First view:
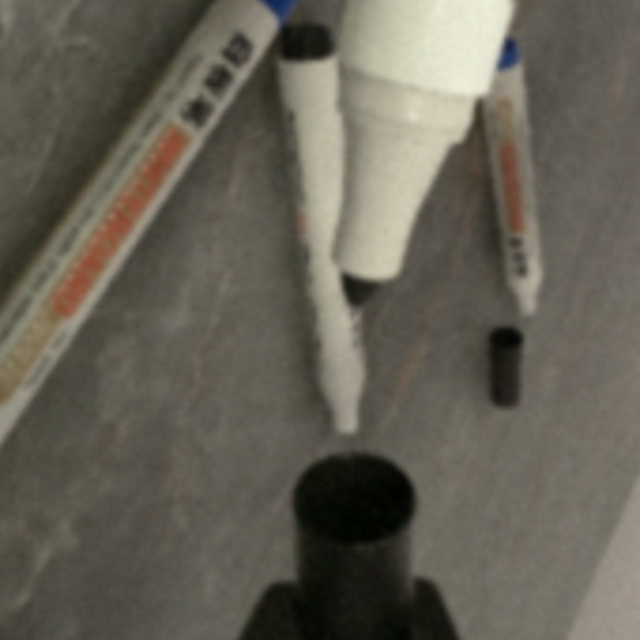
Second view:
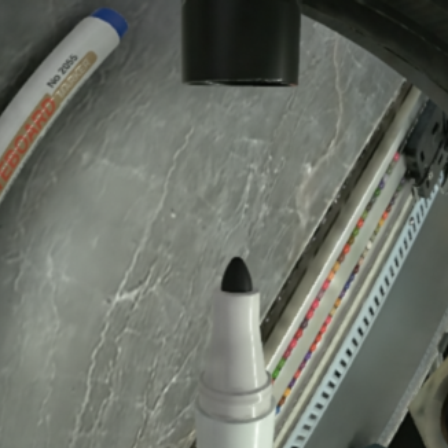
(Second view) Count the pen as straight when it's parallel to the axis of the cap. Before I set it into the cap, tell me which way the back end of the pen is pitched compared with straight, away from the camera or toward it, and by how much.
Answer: Toward the camera by 13°
